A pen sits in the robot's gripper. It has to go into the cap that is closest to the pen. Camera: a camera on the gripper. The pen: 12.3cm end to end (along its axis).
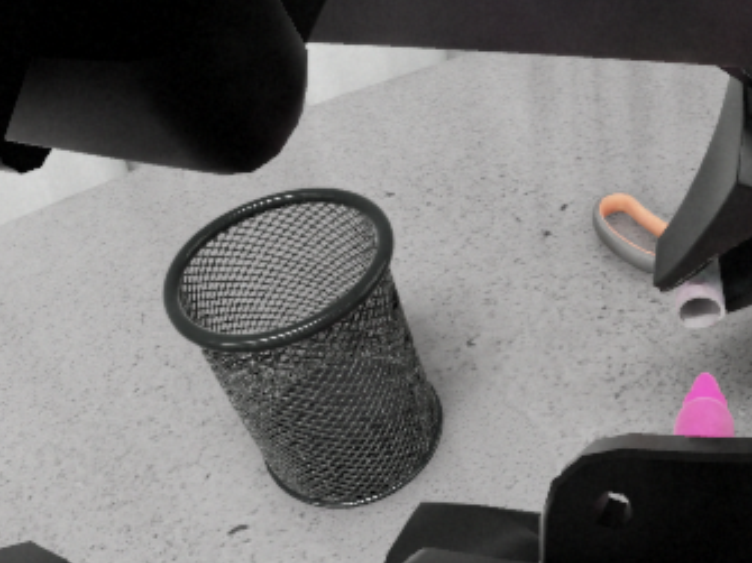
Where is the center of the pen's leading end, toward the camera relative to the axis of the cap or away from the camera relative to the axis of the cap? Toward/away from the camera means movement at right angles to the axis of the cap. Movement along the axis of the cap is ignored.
Away
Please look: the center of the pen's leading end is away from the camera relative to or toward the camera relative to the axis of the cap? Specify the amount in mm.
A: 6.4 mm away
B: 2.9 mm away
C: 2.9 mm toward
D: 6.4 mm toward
B
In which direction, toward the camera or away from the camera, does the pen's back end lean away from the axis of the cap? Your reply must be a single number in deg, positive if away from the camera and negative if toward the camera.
-22.5
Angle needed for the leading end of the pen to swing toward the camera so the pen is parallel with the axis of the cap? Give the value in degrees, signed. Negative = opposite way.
+22.5
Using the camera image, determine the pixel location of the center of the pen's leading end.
(705, 375)
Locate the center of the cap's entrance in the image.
(699, 312)
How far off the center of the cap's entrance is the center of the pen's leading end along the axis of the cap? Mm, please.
22.3 mm
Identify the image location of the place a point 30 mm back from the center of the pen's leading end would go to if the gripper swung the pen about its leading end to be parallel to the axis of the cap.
(716, 463)
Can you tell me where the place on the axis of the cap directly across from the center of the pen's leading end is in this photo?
(706, 368)
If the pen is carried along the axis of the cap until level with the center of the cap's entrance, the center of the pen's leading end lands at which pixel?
(699, 318)
